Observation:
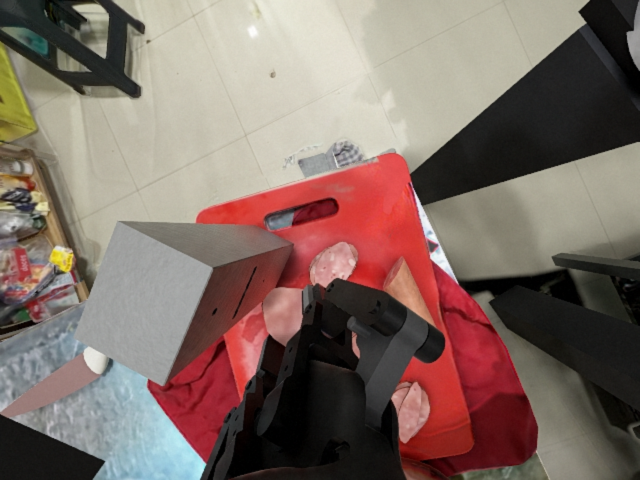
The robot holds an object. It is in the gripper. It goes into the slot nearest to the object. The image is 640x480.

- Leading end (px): (266, 295)
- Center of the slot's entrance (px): (244, 292)
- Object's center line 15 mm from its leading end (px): (282, 307)
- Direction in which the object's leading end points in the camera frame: [-0.82, -0.56, 0.15]
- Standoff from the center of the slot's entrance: 15.1 mm
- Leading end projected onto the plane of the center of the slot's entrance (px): (248, 286)
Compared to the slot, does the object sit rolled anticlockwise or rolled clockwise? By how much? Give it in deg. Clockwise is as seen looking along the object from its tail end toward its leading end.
Clockwise, 18.0°
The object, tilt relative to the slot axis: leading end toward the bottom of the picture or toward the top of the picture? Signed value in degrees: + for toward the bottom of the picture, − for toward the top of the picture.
-10.1
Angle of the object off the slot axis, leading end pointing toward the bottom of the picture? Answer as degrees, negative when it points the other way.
-10.1
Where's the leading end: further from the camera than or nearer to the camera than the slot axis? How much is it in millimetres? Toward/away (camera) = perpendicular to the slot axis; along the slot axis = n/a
Hard to tell from this view: somewhere between 2.0 mm nearer and 11.0 mm further. A closer look or another angle would help.
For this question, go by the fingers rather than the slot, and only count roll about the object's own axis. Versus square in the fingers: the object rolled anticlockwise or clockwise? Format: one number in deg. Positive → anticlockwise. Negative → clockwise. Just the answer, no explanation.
-18.4
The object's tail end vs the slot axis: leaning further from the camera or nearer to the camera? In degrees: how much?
Nearer, 1.3°
